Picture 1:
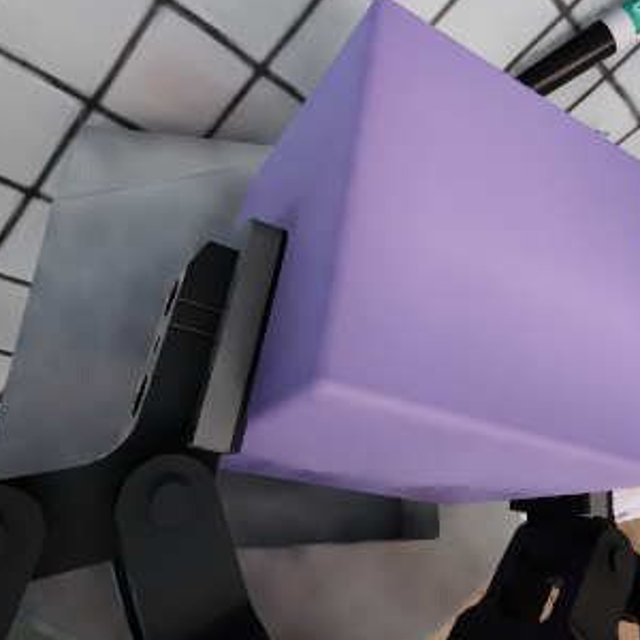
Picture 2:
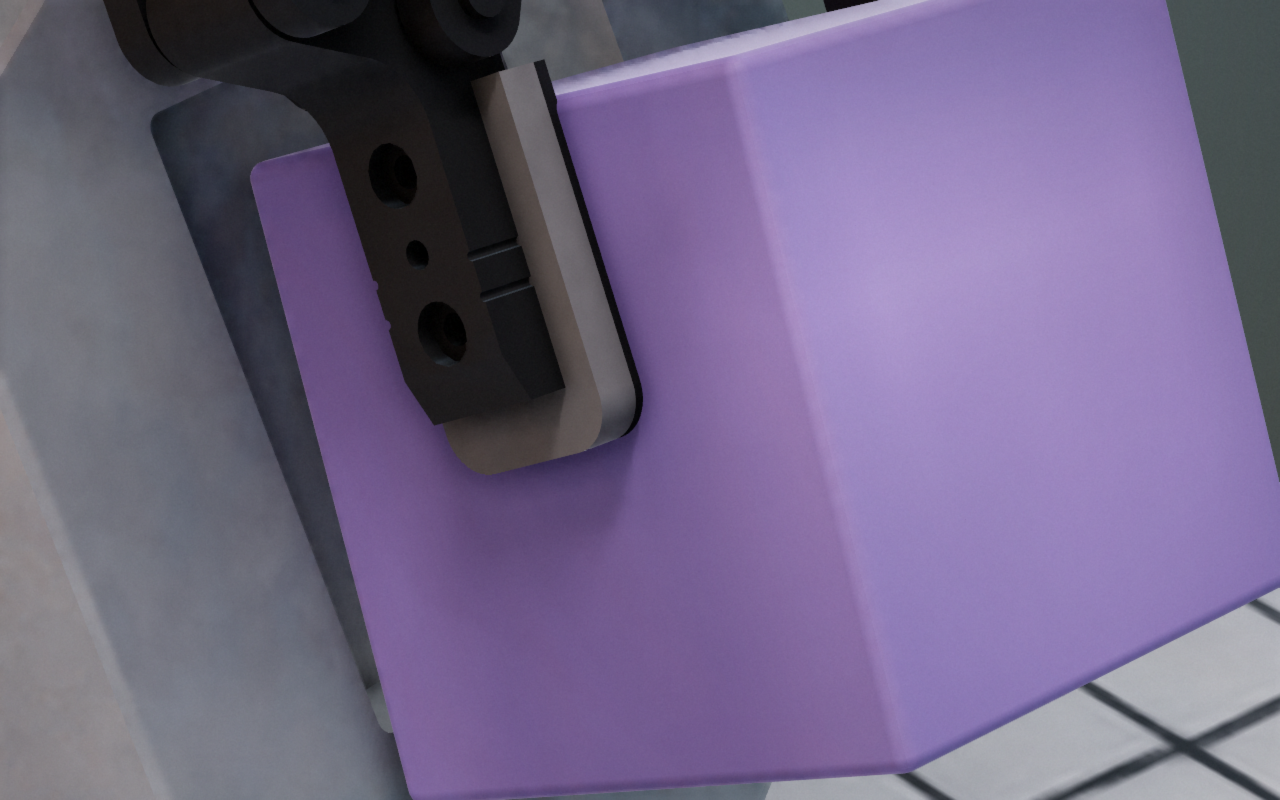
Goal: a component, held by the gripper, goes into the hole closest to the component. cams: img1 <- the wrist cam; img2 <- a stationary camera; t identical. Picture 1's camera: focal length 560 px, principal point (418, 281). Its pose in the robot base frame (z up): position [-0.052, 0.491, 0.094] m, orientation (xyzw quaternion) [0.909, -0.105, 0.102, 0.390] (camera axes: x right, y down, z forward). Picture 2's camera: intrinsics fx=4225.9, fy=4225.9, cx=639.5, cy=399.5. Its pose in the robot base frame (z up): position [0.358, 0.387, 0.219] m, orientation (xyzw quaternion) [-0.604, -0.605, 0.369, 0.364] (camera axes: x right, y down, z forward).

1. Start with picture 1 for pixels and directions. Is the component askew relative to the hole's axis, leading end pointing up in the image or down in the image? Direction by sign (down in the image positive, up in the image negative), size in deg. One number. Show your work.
Leading end at (346, 346)
50 mm back along its center line: (464, 277)
If it were straight, that would be at (465, 280)
The difference has a component of 2.9 px up in the image
At about 5.1 px/mm, that's 2.9 / 5.1 = 0.6 mm
Its rear end leans asin(0.6 / 50) = 1° that way, so its leading end points down in the image
Answer: 1

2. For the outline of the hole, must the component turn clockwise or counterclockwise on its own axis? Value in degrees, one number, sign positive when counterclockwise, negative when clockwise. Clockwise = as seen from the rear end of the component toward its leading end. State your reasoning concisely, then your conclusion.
Across its leading end, its midline runs from (326, 487) to (362, 234)
Matched to the hole, that would run from (345, 488) to (348, 229)
So it's rolled about 8° clockwise
Answer: 8

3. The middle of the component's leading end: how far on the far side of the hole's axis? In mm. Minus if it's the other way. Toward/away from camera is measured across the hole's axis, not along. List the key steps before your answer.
Picture 1: leading end at (346, 346), hole at (321, 394)
Picture 2: leading end at (546, 410), hole at (482, 313)
Let g be the gap along the axis, d the offset away from picture 1's camera, and s the offset downward in picture 1
s ≈ -8.3 mm
In picture 1 it looks 10.7 mm out along the axis: 0.46 g + 0.89 d + 0.05 s = 10.7
In picture 2 it looks 4.9 mm out along the axis: 0.7 g - 0.52 d - 0.49 s = 4.9
Solving: g = 7.6 mm, d = 8.6 mm
Answer: 8.6

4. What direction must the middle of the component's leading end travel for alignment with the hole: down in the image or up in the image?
down

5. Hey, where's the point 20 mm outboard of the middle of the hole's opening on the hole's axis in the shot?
(358, 378)

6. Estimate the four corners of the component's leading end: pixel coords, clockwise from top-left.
(245, 186), (458, 273), (448, 506), (170, 461)

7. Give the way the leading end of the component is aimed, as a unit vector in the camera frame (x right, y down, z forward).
[-0.56, 0.36, 0.75]

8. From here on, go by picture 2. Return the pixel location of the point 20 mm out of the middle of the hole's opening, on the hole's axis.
(608, 288)

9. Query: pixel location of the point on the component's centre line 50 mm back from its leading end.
(887, 358)

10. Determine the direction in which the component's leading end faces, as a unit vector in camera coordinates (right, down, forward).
[-0.72, 0.11, 0.68]

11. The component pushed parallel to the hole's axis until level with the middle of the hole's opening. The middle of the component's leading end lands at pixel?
(499, 418)

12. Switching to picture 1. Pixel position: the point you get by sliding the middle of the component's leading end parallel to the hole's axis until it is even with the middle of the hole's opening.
(334, 353)

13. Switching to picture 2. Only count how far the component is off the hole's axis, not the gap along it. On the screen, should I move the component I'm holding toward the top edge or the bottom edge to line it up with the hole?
top
